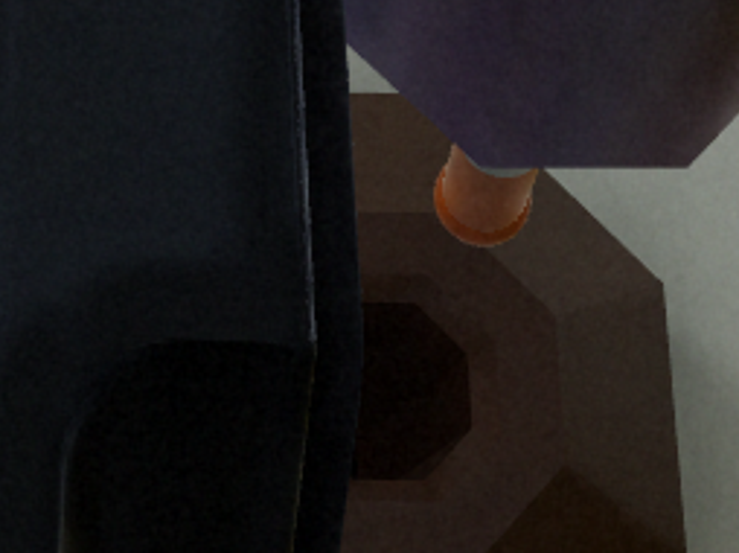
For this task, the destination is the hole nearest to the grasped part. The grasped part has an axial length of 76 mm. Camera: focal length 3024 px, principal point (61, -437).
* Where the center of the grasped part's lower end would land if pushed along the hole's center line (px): (299, 382)
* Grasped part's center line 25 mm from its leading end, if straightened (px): (618, 75)
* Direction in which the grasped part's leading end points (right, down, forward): [0.03, 0.47, 0.88]
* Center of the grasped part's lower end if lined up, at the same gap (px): (594, 215)
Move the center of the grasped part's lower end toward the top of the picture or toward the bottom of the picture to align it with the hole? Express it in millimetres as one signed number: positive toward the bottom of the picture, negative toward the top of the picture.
+0.1
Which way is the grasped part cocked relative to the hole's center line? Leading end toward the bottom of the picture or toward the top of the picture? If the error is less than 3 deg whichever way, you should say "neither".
Down
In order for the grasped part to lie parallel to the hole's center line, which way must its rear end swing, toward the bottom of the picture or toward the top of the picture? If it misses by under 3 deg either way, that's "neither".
Down
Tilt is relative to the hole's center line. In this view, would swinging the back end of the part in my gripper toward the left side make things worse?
Yes
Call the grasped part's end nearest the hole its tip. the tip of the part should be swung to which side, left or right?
left
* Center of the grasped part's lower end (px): (478, 210)
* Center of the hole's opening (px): (389, 386)
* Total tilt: 8 deg
